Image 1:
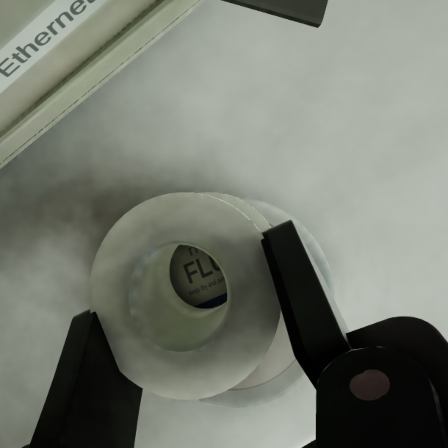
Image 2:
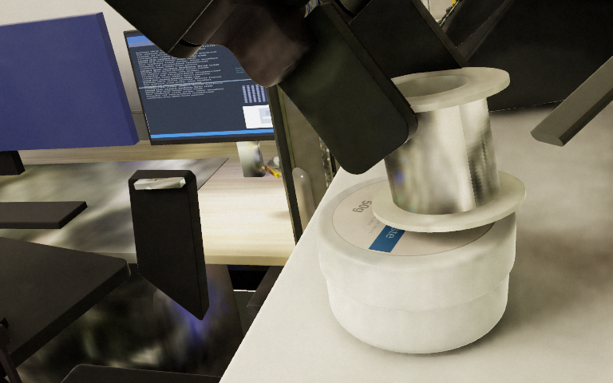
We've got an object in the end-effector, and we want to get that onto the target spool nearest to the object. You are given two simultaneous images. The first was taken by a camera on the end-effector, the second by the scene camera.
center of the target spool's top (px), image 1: [226, 300]
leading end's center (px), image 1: [204, 270]
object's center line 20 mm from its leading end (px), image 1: [187, 282]
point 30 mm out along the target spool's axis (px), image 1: [208, 311]
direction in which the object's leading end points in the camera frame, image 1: [0.35, -0.02, 0.94]
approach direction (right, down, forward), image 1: [0.33, 0.10, 0.94]
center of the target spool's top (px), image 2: [412, 211]
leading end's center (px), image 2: [446, 198]
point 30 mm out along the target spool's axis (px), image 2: [403, 112]
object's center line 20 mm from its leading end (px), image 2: [436, 130]
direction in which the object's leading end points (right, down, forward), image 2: [0.20, 0.93, 0.32]
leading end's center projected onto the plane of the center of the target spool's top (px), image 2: [447, 211]
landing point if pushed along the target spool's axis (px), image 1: [207, 270]

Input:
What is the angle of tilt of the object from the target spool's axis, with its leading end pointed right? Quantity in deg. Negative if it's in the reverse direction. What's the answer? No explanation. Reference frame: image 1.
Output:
1.2

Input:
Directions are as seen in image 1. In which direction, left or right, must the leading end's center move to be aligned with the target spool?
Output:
right

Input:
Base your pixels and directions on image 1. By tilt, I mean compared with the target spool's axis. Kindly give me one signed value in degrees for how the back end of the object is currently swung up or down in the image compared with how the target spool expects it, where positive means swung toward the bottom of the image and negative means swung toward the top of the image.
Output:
+6.6°

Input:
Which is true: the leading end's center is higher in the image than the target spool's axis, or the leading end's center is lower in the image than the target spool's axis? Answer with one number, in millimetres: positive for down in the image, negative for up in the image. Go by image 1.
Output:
-8.3

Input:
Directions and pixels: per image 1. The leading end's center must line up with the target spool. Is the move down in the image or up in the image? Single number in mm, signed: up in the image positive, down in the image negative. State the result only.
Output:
-8.3

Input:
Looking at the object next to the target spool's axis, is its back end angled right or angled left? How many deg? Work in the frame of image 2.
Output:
3.9° left
